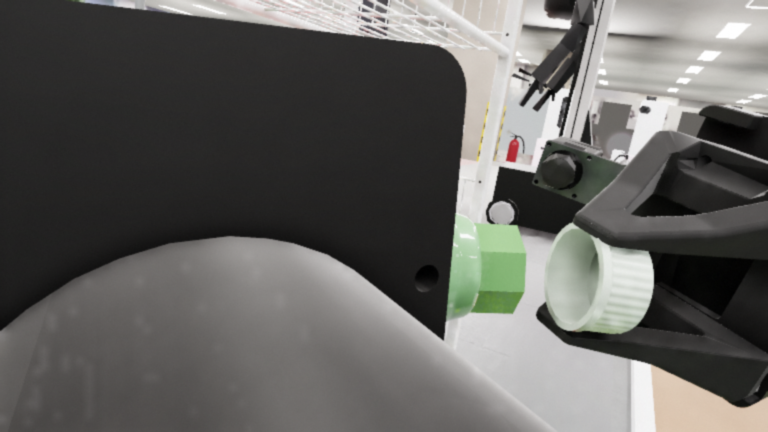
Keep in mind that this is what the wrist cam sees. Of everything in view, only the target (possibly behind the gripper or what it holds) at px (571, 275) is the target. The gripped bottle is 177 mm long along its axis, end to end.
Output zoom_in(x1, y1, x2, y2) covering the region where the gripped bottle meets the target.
zoom_in(410, 180, 640, 410)
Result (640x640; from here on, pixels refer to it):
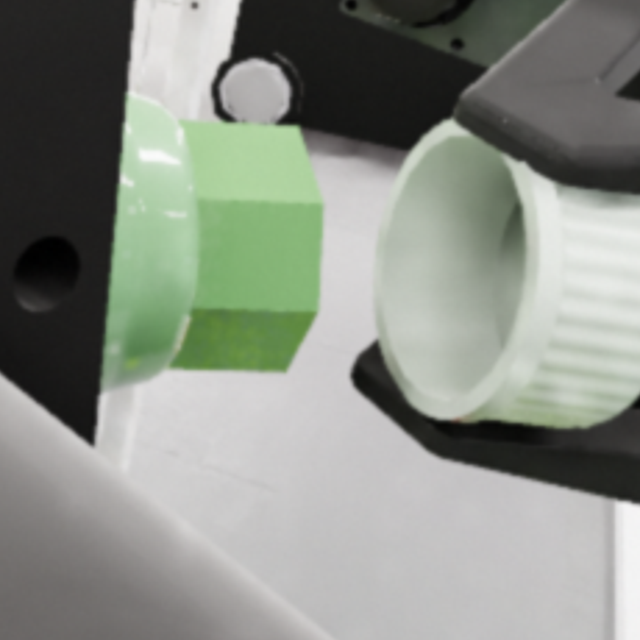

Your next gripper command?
Swing the gripped bottle's back end 4.7° up in the image, pivoting on its leading end. Then slide it straight in.

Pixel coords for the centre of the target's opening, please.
(449,265)

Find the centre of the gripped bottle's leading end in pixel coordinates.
(273,243)

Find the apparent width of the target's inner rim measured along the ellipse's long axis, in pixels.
266 px

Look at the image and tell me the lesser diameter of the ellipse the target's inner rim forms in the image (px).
143 px

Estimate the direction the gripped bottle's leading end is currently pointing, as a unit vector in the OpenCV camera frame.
[0.99, 0.05, 0.12]

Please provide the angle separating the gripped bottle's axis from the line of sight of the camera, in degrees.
68.7°

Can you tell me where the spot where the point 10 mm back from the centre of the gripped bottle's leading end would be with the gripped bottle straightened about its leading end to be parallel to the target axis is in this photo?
(182,232)

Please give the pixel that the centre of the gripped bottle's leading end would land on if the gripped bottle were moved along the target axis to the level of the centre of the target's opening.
(446,265)

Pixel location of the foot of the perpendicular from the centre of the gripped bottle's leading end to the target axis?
(275,244)
